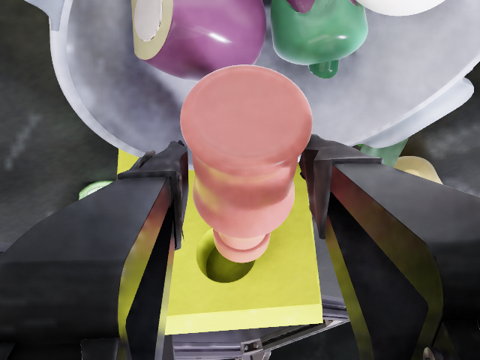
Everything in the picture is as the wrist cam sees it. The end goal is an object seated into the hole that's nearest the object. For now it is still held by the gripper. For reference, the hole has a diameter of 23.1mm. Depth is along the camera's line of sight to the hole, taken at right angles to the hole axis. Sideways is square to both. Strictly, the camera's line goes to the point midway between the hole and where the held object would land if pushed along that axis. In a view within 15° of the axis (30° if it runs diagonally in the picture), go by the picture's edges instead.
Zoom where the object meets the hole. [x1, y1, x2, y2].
[110, 120, 330, 340]
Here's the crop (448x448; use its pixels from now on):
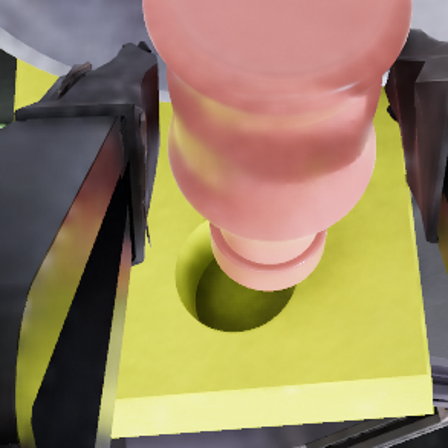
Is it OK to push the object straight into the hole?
Not yet. Swing the object's rear end 11° to the left, pivoting on its leading end. Shift the object 7.6 mm to the left. Then slide it straight in.
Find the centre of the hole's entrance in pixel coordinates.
(236, 270)
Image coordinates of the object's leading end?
(267, 239)
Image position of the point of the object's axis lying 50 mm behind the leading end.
(273, 93)
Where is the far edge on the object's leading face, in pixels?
(242, 193)
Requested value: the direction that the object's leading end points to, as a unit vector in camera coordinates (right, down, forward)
[-0.01, 0.50, 0.87]
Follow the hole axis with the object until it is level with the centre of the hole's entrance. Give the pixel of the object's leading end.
(273, 251)
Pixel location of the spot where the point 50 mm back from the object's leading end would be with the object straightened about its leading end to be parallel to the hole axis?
(212, 121)
